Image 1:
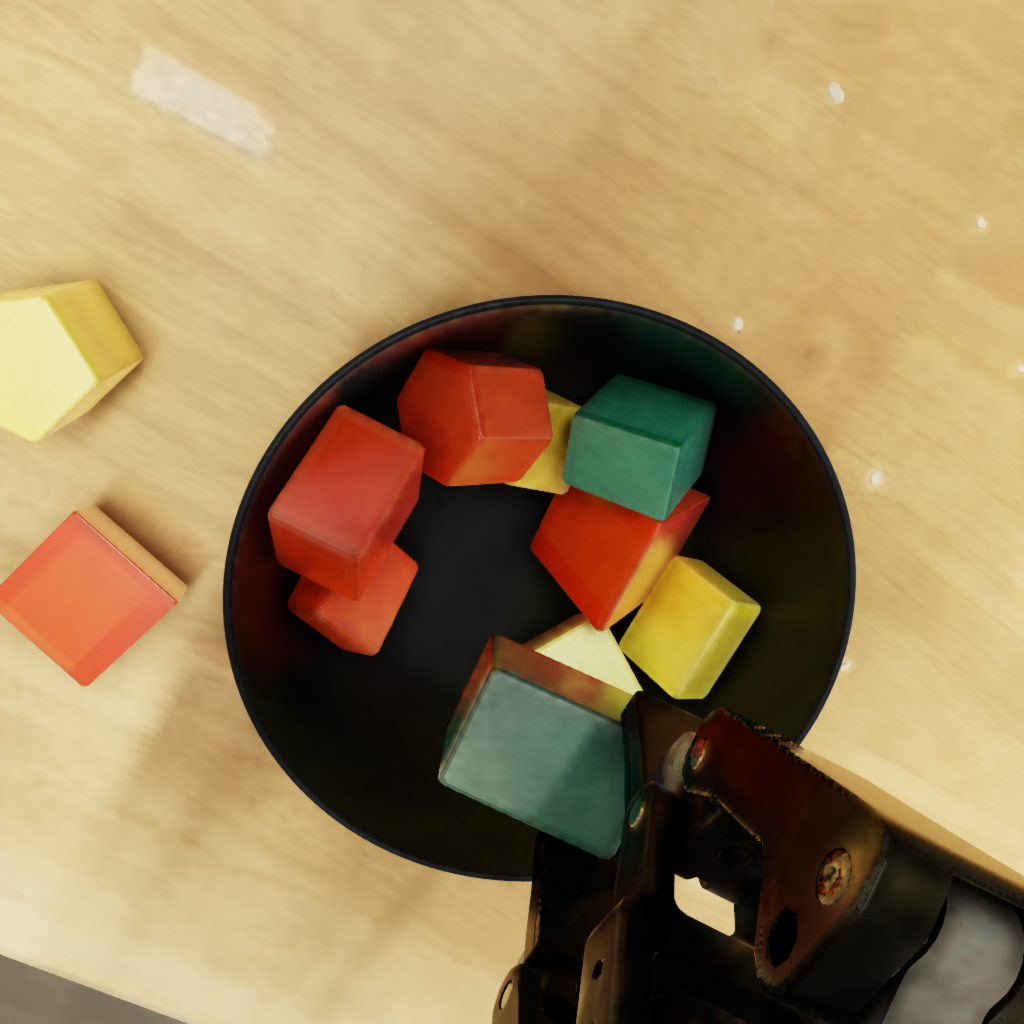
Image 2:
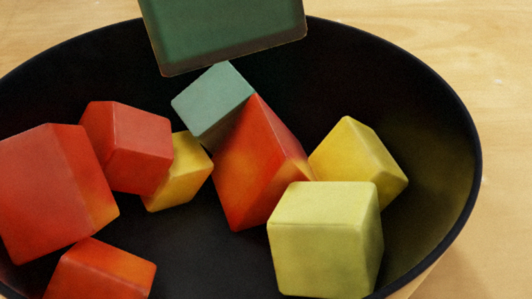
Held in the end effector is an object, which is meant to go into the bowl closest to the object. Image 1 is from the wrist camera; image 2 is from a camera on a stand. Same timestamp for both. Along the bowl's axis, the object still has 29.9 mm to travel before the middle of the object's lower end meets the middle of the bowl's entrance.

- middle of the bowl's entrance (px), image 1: (546,619)
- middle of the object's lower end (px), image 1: (544,713)
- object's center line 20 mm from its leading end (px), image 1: (548,740)
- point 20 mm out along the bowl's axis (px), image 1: (554,652)
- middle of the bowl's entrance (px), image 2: (218,108)
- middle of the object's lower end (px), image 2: (228,43)
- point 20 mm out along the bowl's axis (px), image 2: (215,56)
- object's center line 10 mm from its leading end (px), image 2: (219,9)
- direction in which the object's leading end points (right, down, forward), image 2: [0.20, 0.83, 0.52]
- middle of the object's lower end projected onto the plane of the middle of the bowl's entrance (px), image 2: (232,127)
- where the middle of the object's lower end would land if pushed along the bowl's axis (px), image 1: (533,657)
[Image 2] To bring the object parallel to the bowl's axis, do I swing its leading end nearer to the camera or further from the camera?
further
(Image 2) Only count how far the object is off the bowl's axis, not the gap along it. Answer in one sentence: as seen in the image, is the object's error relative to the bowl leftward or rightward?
Its error is rightward.
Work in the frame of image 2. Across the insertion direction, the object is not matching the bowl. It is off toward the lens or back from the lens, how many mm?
Toward the lens, 11.2 mm.
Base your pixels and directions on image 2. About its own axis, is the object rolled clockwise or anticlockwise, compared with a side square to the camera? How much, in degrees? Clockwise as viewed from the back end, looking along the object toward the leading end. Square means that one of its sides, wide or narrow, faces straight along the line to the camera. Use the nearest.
anticlockwise, 7 degrees
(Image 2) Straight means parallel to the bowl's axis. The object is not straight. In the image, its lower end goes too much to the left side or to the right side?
right
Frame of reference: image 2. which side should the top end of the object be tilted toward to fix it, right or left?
right
